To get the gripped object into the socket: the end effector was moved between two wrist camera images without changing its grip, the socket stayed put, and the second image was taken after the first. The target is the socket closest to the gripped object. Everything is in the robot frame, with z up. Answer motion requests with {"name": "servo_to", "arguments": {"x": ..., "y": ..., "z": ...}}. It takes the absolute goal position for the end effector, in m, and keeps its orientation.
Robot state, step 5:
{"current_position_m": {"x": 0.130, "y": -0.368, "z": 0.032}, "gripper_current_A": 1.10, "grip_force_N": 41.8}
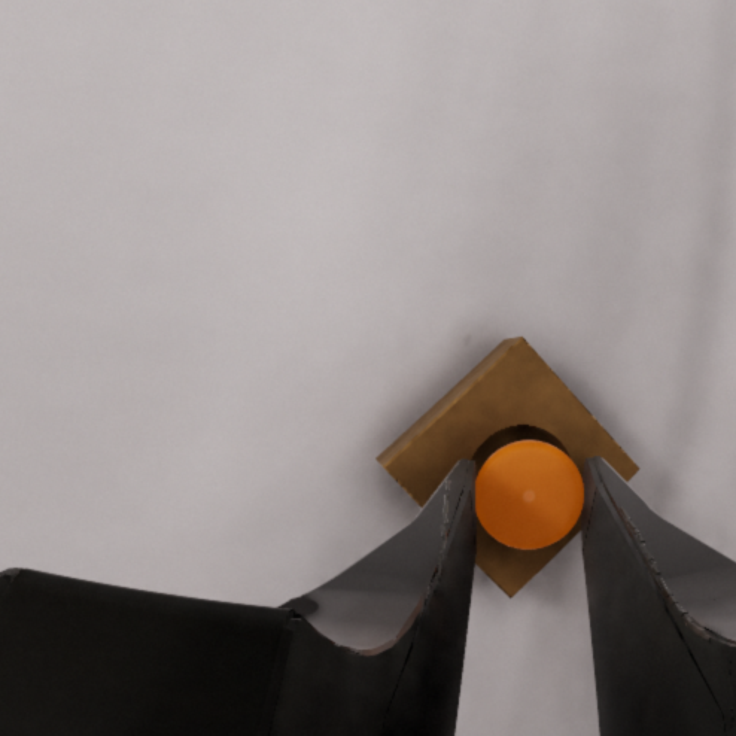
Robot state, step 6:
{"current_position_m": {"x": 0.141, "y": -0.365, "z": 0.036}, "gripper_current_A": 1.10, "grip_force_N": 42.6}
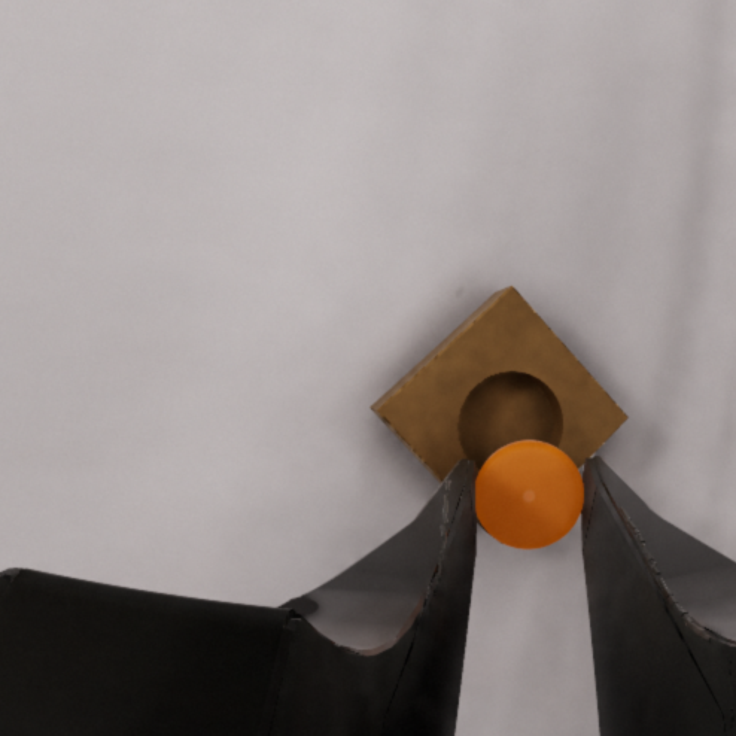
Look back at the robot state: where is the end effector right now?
{"x": 0.141, "y": -0.365, "z": 0.036}
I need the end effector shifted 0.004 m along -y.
{"name": "servo_to", "arguments": {"x": 0.141, "y": -0.369, "z": 0.036}}
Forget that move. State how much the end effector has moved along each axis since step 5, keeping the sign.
{"x": 0.011, "y": 0.003, "z": 0.004}
